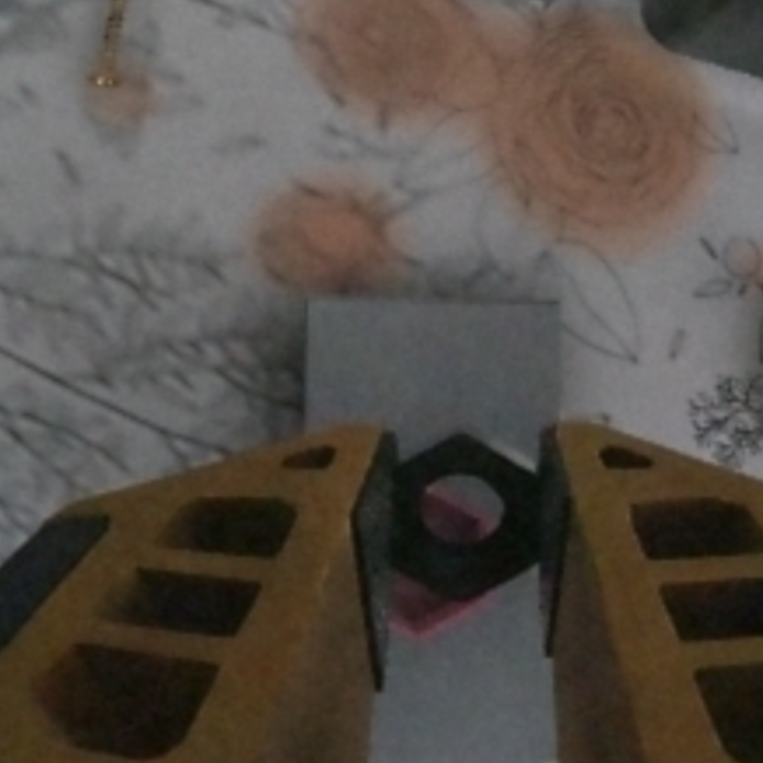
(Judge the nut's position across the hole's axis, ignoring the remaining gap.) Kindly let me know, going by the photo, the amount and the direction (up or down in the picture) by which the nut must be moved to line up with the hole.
Down, 15 mm

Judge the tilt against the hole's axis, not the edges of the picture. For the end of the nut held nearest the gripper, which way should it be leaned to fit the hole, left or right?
right
